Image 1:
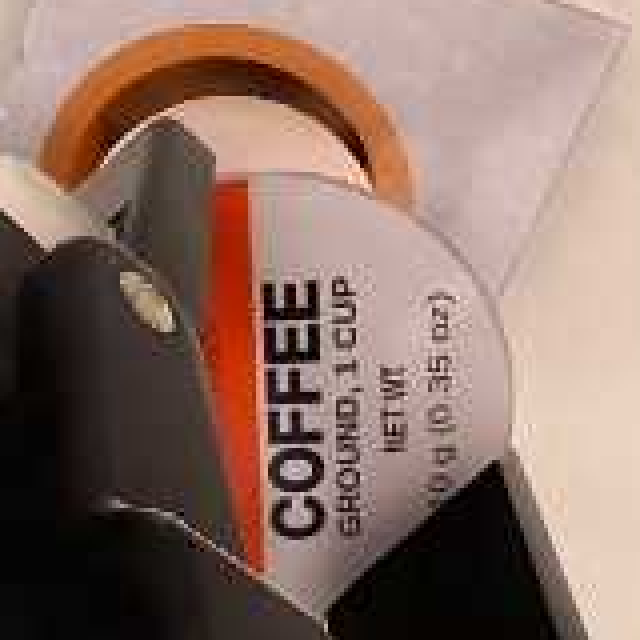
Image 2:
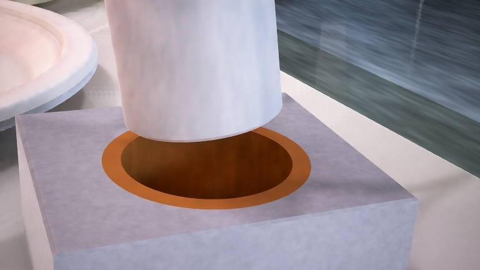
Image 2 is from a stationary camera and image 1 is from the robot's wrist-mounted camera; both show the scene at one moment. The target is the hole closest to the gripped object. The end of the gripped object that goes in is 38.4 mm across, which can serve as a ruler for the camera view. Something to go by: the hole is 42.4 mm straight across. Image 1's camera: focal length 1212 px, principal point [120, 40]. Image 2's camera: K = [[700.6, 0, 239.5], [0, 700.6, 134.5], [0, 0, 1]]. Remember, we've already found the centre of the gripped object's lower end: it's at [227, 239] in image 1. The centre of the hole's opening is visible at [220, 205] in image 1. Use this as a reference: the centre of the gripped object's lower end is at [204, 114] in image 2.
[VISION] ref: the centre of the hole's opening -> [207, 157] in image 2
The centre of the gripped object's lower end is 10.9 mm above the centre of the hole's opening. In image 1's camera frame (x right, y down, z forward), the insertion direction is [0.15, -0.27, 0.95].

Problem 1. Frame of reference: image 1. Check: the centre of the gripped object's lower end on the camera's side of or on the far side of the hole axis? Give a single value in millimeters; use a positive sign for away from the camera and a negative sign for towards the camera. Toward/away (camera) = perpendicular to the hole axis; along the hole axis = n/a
0
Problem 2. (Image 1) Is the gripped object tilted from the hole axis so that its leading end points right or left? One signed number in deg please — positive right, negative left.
-7
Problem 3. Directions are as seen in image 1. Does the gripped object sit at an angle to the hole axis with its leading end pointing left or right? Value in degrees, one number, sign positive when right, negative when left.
-7
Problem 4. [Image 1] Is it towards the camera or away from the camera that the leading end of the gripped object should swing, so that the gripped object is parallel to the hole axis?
towards
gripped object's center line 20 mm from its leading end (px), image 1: [240, 301]
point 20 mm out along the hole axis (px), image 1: [208, 271]
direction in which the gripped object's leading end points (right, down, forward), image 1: [0.02, -0.19, 0.98]
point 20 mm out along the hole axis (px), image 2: [210, 81]
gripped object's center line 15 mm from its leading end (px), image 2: [197, 55]
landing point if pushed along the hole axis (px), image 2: [202, 155]
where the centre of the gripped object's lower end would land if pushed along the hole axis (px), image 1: [233, 205]
